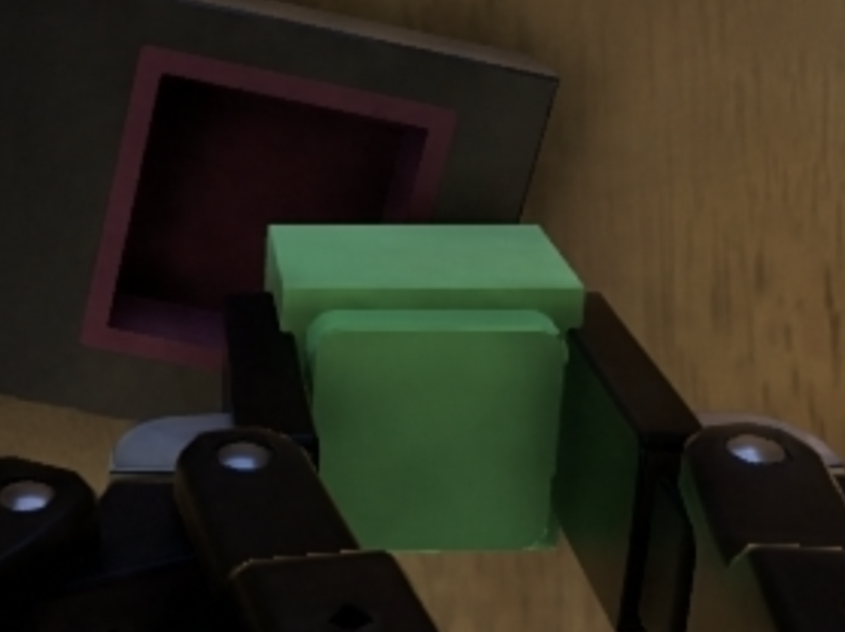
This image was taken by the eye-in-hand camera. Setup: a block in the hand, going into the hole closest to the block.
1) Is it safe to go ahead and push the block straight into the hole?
No. Tilt the block's tail end 4° nearer to the camera, pivoting on its leading end. Roll it 11° clockwise, as seen from its tail end. Move the block 10 mm to the left and 17 mm nearer to the camera. Then slide it straight in.
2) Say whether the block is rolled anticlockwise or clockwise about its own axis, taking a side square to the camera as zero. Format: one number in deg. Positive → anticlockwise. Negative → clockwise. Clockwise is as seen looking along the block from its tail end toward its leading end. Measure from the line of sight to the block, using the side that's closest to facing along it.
-23
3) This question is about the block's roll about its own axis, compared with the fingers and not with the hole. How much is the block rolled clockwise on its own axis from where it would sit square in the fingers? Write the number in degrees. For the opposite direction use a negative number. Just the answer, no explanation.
+1
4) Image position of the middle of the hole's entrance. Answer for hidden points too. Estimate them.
(264, 229)
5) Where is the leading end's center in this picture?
(395, 348)
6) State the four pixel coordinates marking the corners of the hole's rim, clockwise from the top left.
(160, 72), (429, 128), (363, 378), (106, 327)
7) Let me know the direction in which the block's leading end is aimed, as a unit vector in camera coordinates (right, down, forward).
[-0.03, -0.33, 0.94]
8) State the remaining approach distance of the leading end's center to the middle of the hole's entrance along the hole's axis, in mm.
6 mm
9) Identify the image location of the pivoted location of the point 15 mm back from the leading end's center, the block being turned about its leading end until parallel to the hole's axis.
(414, 395)
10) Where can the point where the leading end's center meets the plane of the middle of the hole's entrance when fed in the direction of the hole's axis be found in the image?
(388, 332)
